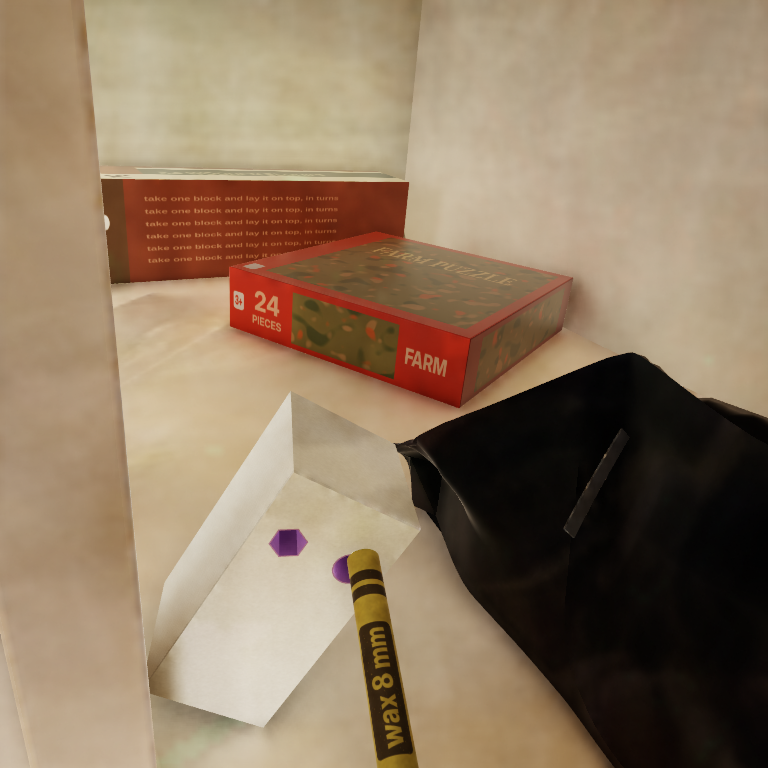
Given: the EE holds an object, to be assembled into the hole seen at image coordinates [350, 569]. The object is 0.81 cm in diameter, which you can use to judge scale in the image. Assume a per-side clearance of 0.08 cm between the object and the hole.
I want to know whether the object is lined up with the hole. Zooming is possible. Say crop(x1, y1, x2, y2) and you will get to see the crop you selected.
crop(260, 450, 520, 710)
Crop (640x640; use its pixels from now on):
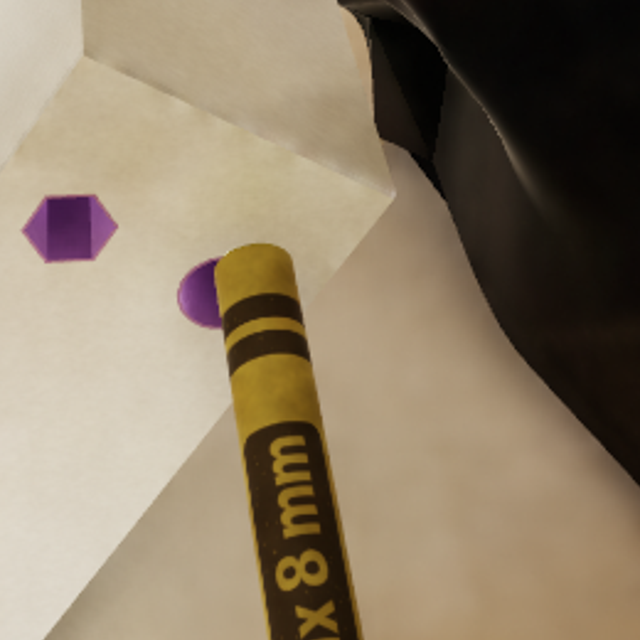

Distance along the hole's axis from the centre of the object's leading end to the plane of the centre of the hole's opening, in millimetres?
12.4 mm

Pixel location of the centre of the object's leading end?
[252, 264]

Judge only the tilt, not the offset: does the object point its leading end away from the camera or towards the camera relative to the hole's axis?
Towards

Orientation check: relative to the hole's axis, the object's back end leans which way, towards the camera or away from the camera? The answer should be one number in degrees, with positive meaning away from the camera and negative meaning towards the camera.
15

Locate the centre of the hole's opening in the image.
[223, 293]

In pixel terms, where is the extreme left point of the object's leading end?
[213, 271]

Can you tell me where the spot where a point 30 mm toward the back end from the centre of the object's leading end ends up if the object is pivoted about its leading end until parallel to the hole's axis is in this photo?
[293, 499]

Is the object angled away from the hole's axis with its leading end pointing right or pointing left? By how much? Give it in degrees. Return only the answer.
0 degrees

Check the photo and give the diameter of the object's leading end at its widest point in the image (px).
79 px

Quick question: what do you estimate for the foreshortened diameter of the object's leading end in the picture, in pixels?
45 px

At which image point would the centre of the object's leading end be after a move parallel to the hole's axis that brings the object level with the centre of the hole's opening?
[239, 188]

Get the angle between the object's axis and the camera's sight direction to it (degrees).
56 degrees

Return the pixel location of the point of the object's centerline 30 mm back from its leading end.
[300, 552]

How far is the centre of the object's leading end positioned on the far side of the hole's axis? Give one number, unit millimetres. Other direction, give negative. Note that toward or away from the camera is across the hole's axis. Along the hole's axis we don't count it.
-14.2

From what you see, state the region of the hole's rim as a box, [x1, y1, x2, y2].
[180, 259, 266, 326]

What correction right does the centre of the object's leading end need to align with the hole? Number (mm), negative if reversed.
-3.5

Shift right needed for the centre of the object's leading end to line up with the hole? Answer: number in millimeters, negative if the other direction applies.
-3.5
